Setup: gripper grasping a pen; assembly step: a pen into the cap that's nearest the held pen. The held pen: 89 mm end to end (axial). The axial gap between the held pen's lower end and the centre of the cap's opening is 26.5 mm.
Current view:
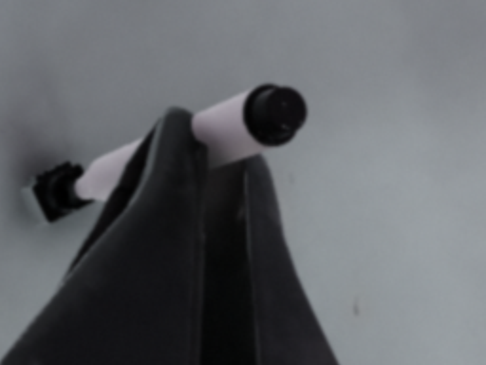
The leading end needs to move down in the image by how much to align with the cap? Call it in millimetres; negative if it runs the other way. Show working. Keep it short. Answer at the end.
Leading end at (77, 191), cap at (71, 191)
Gap along the axis ≈ 26.5 mm
Pushed straight in, it lands at (58, 197)
Its miss has a component of 6.5 px down in the image
Scale that way ≈ 4.2 px/mm
Offset = 6.5 / 4.2 = 1.5 mm
So: -1.5

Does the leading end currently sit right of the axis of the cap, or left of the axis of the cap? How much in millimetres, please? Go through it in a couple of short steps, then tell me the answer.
Leading end at (77, 191), cap at (71, 191)
Gap along the axis ≈ 26.5 mm
Pushed straight in, it lands at (58, 197)
Its miss has a component of 13.5 px left
Scale that way ≈ 4.16 px/mm
Offset = 13.5 / 4.16 = 3.2 mm
So: left, 3.2 mm

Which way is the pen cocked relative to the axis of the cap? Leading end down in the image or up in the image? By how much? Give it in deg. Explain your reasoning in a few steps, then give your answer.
Leading end at (77, 191)
50 mm back along its center line: (173, 153)
If it were straight, that would be at (128, 174)
The difference has a component of 22.8 px up in the image
At about 5.81 px/mm, that's 22.8 / 5.81 = 3.9 mm
Its back end leans asin(3.9 / 50) = 4° that way, so its leading end points down in the image
So: down, 4°

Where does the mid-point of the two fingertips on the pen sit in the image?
(163, 181)

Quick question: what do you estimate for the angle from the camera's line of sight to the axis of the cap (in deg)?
10°

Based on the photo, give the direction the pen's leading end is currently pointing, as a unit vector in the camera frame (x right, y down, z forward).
[-0.42, 0.18, 0.89]
